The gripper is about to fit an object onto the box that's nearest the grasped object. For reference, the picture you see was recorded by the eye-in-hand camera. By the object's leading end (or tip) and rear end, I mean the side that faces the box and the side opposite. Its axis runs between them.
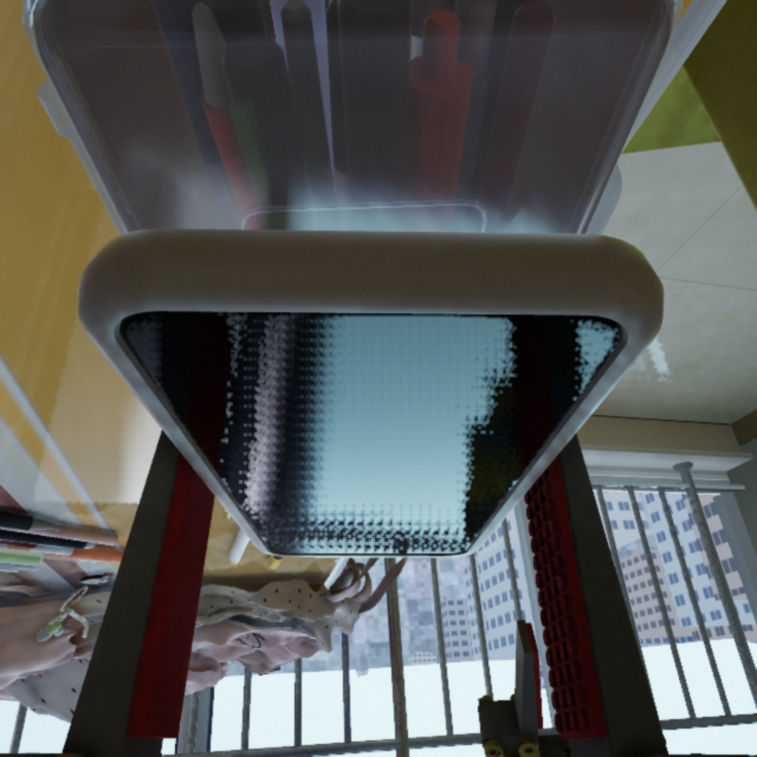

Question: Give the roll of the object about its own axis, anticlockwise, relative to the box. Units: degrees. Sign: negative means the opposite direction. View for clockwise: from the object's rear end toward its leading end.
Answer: -1

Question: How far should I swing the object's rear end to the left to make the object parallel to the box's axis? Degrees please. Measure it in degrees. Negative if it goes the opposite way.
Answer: -3

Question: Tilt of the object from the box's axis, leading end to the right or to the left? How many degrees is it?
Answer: 3° right

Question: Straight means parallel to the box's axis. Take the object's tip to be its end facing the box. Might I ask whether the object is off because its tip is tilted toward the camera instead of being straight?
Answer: Yes

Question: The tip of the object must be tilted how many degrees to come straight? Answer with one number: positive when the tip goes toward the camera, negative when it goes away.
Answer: -2°
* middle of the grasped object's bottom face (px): (369, 449)
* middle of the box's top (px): (367, 391)
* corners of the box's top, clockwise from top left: (18, 30), (690, 13), (471, 498), (267, 509)
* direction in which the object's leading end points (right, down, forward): [0.00, -0.89, 0.46]
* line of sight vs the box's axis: 62°
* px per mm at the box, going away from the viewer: 1.9
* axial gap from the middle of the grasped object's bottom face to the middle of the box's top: 15 mm
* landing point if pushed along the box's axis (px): (366, 391)
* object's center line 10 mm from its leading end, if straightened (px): (372, 490)
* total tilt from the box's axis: 4°
